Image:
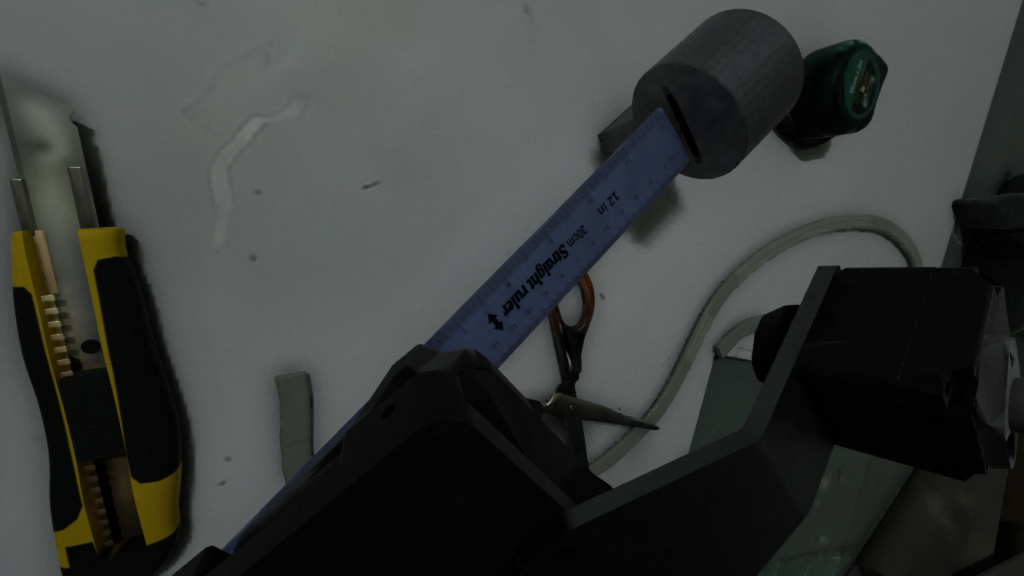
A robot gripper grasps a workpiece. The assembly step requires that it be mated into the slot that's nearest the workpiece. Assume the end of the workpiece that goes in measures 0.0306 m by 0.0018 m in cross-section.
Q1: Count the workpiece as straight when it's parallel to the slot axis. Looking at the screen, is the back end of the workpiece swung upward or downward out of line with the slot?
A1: downward
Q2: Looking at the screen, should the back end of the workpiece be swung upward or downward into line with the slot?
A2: upward
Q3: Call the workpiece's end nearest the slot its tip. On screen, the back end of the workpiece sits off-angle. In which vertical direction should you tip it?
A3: Up
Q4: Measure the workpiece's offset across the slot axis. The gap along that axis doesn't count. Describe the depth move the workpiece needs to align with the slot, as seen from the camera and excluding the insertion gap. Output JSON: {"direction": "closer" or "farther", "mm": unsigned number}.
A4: {"direction": "closer", "mm": 1.5}
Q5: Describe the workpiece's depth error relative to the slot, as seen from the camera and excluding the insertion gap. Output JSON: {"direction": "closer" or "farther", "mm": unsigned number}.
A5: {"direction": "farther", "mm": 1.5}
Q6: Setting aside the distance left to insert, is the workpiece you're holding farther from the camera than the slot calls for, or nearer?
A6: Farther
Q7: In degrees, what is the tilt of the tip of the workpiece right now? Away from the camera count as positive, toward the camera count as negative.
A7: -2°
